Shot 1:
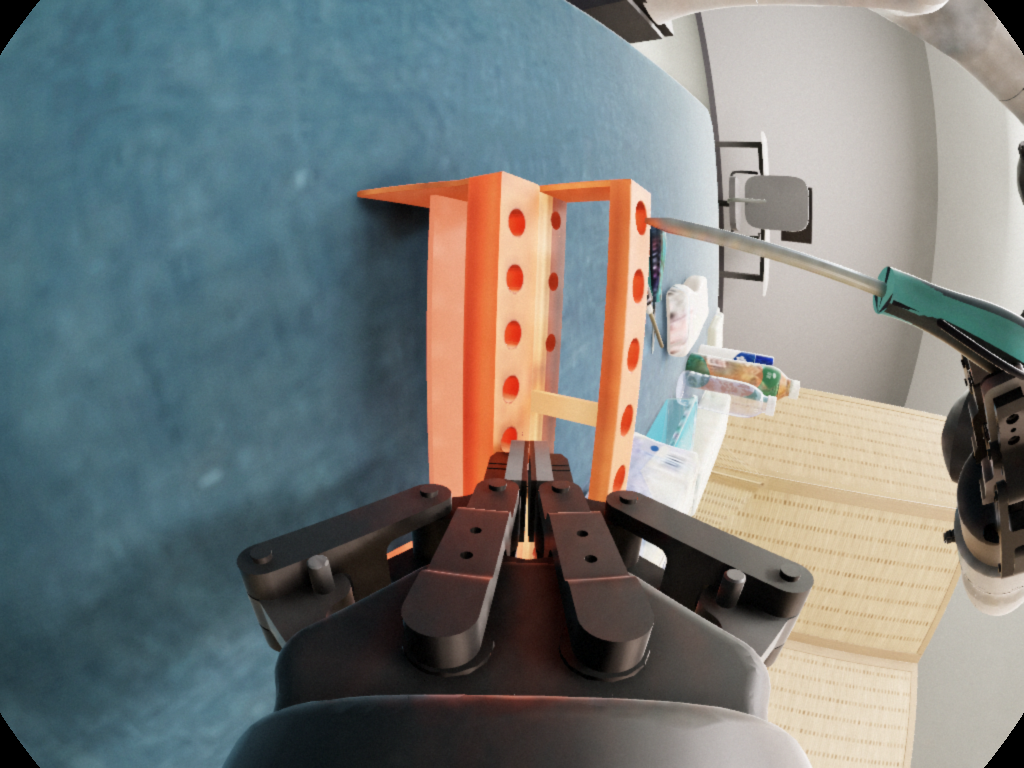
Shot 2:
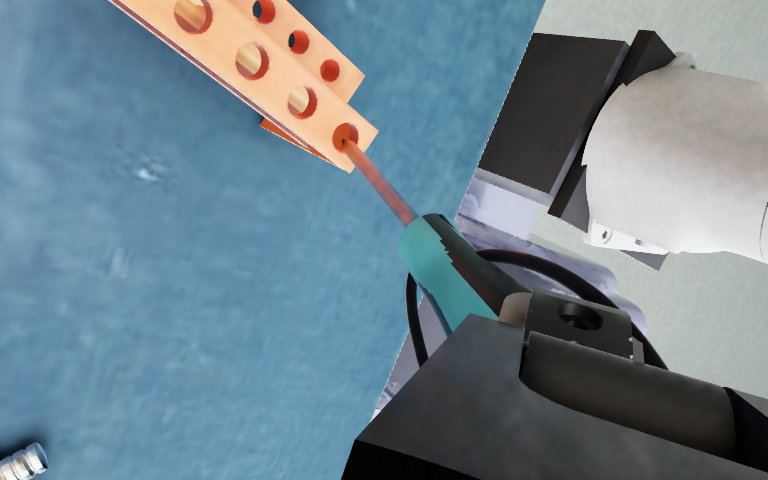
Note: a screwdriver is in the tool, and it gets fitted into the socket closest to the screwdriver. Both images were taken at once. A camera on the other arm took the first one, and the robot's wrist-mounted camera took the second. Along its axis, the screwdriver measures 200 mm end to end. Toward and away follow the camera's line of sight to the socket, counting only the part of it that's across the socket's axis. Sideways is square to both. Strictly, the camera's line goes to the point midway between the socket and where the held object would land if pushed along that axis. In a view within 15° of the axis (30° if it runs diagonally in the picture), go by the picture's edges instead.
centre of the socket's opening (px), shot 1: (641, 218)
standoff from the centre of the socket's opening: 0.8 mm
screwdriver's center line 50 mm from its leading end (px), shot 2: (380, 184)
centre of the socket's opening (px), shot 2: (346, 137)
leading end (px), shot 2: (343, 141)
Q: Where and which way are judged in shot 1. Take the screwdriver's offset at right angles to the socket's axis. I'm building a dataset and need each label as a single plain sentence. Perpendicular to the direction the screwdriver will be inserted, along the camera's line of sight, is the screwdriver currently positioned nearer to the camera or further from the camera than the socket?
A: It is positioned further from the camera.
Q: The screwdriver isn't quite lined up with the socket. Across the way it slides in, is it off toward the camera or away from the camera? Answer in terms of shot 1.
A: away
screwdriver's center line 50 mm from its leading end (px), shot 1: (778, 253)
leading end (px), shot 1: (645, 220)
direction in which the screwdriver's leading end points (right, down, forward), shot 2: [-0.31, -0.45, 0.84]
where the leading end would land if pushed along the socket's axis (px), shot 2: (342, 140)
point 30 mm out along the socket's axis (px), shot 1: (723, 220)
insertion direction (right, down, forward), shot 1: [-0.80, -0.16, 0.57]
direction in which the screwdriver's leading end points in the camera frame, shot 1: [-0.90, -0.27, 0.35]
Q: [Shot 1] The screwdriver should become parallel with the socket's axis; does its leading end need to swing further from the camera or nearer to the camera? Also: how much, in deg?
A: further, 11 deg
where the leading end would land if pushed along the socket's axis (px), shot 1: (643, 220)
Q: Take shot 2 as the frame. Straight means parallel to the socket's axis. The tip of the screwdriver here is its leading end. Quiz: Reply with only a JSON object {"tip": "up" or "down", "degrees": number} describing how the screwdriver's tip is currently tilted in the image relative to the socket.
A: {"tip": "up", "degrees": 10}
